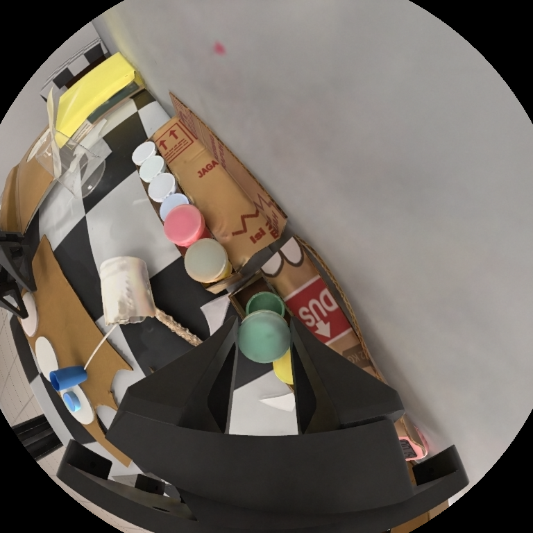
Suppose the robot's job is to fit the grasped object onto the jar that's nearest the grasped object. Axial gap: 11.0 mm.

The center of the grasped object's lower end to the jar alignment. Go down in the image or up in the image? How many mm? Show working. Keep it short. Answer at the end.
Leading end at x=264, y=334, jar at x=265, y=311
Gap along the axis ≈ 11.0 mm
Pushed straight on, it lands at x=264, y=331
Its miss has a component of 20.5 px down in the image
Scale that way ≈ 1.52 px/mm
Offset = 20.5 / 1.52 = 13.5 mm
Answer: up, 13.5 mm
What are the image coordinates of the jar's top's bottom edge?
x=265, y=330
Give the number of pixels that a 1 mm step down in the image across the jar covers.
1.5
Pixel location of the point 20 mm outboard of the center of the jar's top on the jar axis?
x=264, y=313
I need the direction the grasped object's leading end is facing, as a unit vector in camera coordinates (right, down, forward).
[0.00, 0.04, 1.00]
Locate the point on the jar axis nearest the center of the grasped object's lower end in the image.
x=264, y=312
